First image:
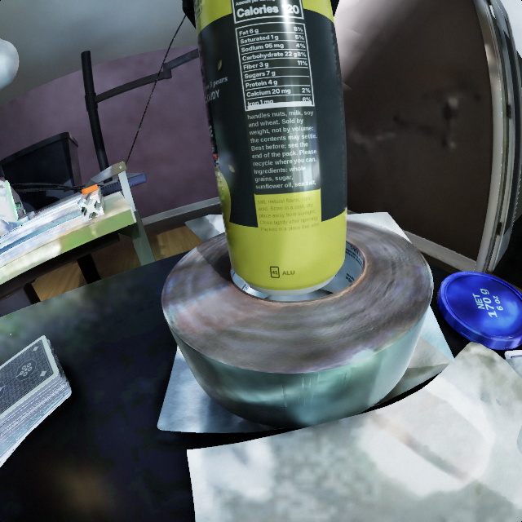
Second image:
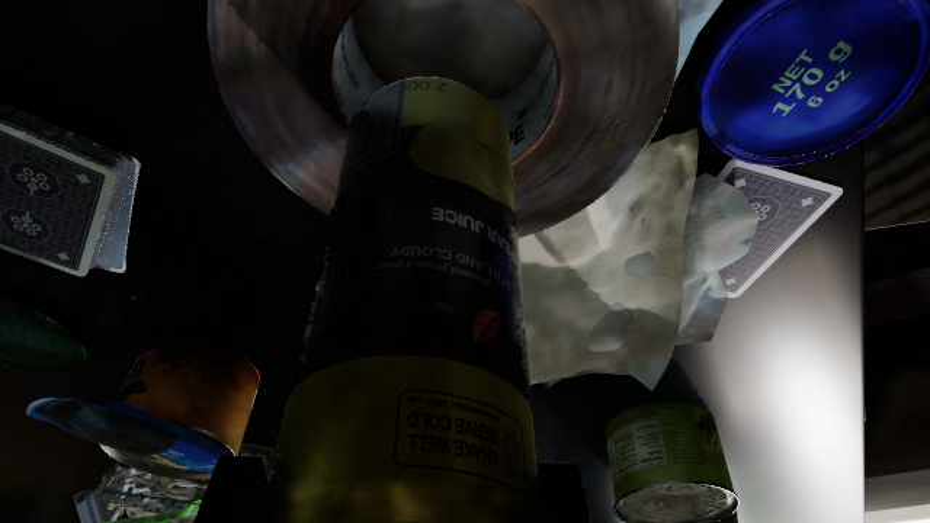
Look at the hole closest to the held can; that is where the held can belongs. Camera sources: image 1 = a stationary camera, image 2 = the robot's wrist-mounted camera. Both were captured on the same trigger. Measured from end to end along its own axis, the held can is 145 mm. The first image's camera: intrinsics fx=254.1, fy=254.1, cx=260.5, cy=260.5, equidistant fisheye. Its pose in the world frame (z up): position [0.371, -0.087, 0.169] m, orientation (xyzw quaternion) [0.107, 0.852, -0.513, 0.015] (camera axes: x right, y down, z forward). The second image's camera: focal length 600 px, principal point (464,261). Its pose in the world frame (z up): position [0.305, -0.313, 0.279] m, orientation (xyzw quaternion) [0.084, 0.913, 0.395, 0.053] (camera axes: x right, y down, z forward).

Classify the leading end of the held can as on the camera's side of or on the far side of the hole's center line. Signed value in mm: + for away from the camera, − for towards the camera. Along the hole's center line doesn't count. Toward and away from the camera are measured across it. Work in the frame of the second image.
17
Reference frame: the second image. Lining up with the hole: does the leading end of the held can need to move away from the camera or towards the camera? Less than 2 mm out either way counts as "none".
Towards
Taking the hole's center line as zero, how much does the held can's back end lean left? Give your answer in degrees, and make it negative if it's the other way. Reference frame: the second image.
-2
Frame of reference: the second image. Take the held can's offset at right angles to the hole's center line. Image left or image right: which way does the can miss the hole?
Image left
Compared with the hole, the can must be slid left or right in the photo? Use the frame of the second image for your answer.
Right
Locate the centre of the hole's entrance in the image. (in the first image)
(296,259)
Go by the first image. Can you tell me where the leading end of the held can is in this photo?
(288,267)
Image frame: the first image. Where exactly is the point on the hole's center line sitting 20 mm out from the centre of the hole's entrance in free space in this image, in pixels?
(293,227)
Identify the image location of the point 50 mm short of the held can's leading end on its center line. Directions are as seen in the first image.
(280,166)
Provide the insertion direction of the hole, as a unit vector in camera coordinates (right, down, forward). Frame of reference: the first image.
[0.13, 0.87, 0.47]
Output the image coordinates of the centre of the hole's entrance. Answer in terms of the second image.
(444,89)
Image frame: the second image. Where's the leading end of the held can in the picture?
(430,137)
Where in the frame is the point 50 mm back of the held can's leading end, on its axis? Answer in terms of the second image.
(423,238)
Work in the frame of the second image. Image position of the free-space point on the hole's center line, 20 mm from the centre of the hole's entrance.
(440,123)
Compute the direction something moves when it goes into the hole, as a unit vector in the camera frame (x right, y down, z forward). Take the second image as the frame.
[0.03, -0.73, 0.68]
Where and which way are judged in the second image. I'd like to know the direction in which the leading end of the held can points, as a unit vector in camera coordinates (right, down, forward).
[0.00, -0.74, 0.68]
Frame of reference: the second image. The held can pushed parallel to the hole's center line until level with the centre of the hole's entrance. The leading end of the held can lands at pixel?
(431,129)
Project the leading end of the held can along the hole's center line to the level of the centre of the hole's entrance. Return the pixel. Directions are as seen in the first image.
(289,275)
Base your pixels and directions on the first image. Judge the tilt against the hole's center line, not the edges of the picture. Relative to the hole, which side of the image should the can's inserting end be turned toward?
Right
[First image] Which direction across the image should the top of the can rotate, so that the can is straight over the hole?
Left
